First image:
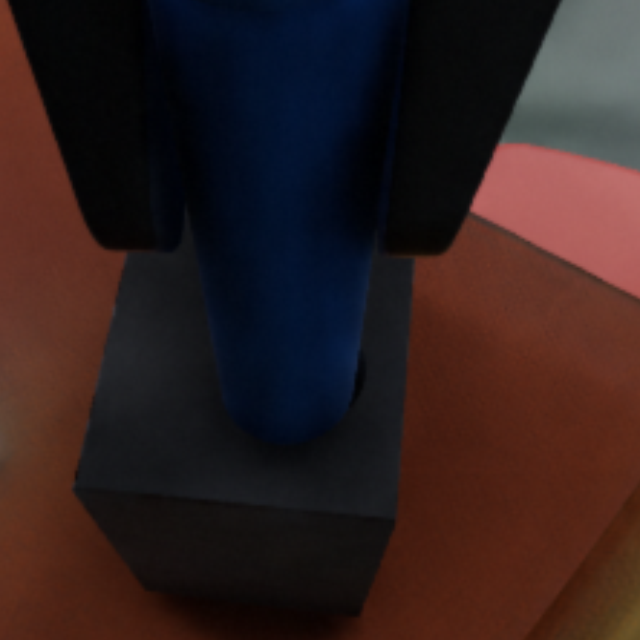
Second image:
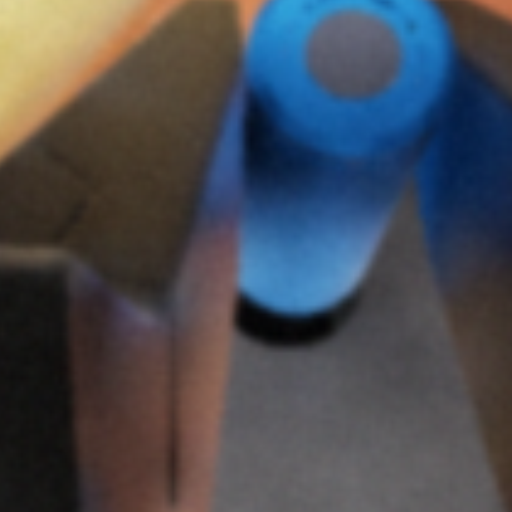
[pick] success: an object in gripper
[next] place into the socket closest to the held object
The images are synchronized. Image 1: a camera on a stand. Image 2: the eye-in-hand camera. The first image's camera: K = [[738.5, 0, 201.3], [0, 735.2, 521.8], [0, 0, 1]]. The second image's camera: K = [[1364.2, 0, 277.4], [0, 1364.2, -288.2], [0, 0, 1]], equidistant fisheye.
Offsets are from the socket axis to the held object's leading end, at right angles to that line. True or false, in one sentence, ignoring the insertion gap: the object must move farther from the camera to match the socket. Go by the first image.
True, it must move farther from the camera.

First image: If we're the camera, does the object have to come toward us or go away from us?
away from us

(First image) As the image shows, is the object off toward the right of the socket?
No

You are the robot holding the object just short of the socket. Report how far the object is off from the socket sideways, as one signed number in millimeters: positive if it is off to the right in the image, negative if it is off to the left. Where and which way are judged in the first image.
-1.1 mm

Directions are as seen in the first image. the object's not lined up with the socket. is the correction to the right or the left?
to the right
